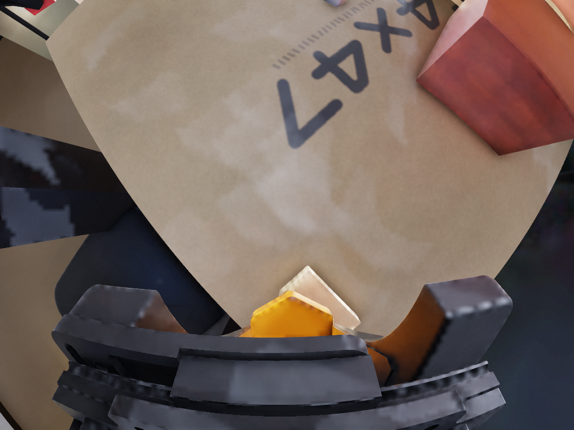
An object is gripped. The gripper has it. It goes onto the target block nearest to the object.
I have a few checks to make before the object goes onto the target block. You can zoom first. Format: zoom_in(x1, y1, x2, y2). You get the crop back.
zoom_in(180, 210, 400, 430)
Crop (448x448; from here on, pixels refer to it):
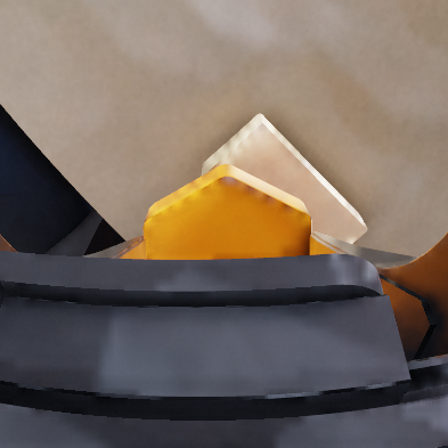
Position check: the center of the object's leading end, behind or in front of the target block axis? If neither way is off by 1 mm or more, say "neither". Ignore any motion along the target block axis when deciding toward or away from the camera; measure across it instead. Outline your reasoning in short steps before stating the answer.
Leading end at (227,245), target block at (287,206)
Gap along the axis ≈ 22.7 mm
Pushed straight on, it lands at (227,216)
Its miss has a component of 0.7 px away from the viewer
Scale that way ≈ 2.57 px/mm
Offset = 0.7 / 2.57 = 0.3 mm
So: neither
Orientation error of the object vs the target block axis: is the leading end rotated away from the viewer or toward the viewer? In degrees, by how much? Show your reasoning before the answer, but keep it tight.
Leading end at (227,245)
10 mm back along its center line: (228,258)
If it were straight, that would be at (228,261)
The difference has a component of 2.8 px toward the viewer
At about 2.92 px/mm, that's 2.8 / 2.92 = 1.0 mm
Its rear end leans asin(1.0 / 10) = 6° that way, so its leading end points away from the viewer
So: Away, 6 degrees
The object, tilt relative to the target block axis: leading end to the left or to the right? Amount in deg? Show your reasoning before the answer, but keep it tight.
Leading end at (227,245)
10 mm back along its center line: (228,258)
If it were straight, that would be at (228,261)
The difference has a component of 0.8 px to the right
At about 3.43 px/mm, that's 0.8 / 3.43 = 0.2 mm
Its rear end leans asin(0.2 / 10) = 1° that way, so its leading end points to the left
So: Left, 1 degree
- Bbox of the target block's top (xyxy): [199, 120, 370, 281]
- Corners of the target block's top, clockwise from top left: (199,177), (262,120), (370,230), (309,281)
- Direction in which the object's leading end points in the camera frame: [0.00, 0.06, 1.00]
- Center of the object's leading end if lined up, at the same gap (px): (296,234)
